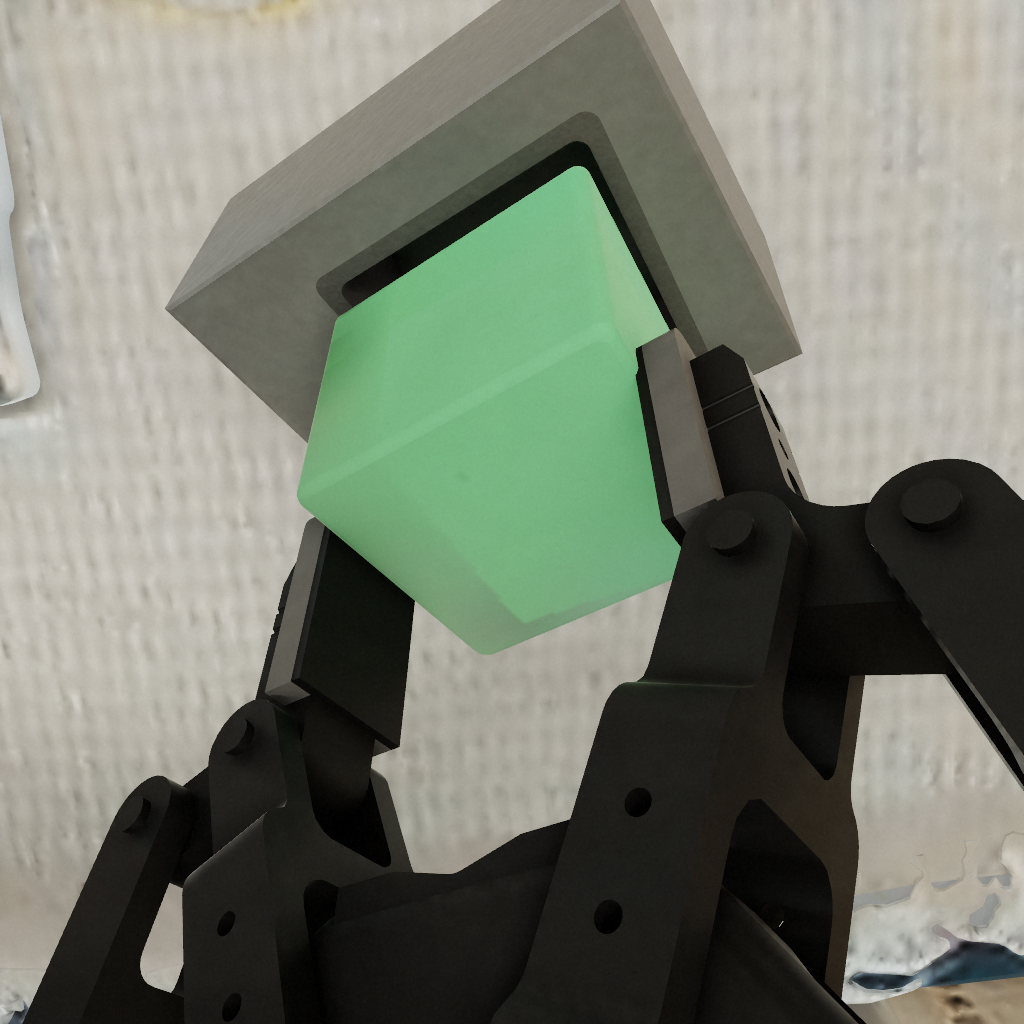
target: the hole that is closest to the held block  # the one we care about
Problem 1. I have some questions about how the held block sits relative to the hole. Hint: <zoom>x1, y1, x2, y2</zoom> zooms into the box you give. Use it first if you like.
<zoom>250, 100, 840, 690</zoom>
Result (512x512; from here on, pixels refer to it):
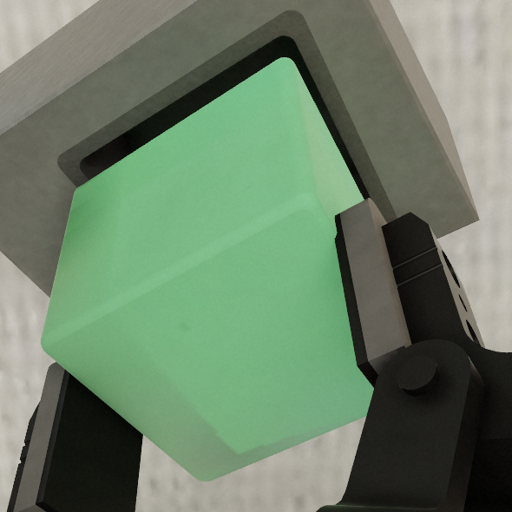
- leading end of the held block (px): (239, 211)
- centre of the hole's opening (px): (239, 191)
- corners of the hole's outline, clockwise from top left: (74, 164), (285, 31), (396, 218), (203, 309)
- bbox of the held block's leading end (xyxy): [69, 50, 398, 330]
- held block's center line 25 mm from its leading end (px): (241, 281)
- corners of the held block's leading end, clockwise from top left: (69, 190), (285, 50), (398, 232), (203, 330)
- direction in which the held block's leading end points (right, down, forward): [-0.01, -0.71, 0.70]
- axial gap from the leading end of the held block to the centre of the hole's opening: 9 mm
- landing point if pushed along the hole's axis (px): (240, 191)
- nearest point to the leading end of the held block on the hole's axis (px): (238, 212)
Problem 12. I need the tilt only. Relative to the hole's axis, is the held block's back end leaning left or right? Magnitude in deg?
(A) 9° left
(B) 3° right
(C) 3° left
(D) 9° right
B
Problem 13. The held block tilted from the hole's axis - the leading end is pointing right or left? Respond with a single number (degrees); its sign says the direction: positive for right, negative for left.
-3
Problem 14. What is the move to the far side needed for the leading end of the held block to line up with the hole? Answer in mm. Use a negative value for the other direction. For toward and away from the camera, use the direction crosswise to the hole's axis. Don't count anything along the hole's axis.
0
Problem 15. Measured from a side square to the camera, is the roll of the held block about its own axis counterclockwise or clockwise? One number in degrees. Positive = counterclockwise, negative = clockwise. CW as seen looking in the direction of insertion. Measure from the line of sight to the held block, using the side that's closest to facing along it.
32
